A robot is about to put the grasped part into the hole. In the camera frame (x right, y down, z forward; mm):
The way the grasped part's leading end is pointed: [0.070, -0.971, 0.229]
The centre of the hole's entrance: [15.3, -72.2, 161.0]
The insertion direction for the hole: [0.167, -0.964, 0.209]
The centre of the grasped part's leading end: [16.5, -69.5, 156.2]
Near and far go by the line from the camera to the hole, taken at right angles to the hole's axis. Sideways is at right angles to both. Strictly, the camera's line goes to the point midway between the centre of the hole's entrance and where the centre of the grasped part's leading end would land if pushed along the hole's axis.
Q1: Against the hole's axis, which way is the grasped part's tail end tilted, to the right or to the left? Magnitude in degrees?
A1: 6° right
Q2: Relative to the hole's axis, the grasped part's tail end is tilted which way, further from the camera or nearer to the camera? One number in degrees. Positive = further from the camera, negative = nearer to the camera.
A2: -1
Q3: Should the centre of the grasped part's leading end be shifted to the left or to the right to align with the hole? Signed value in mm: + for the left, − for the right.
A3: +1.8
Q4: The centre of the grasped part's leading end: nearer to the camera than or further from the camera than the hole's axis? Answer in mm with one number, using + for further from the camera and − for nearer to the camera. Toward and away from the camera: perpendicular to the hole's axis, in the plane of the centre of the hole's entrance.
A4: -4.1
